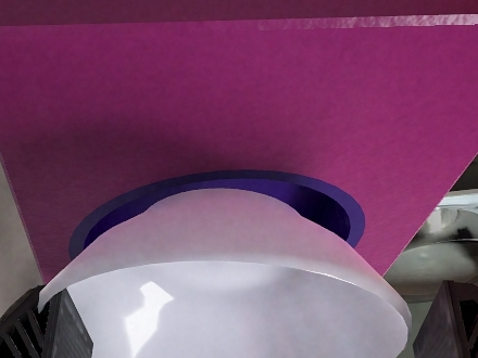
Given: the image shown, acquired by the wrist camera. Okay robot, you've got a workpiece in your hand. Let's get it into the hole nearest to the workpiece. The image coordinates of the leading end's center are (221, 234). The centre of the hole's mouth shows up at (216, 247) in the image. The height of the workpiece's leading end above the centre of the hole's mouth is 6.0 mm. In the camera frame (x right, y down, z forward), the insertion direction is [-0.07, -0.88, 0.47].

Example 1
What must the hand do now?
Tilt the workpiece's tail end 7° to the right and 4° further from the camera, pivoting on its leading end. Shift the workpiece 1.4 mm to the left and 19.0 mm further from the camera. Then guide it straight in.
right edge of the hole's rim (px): (349, 233)
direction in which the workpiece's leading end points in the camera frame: [0.05, -0.85, 0.52]
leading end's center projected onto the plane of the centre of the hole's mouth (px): (218, 209)
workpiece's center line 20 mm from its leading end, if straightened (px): (232, 325)
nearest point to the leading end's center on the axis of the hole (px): (219, 270)
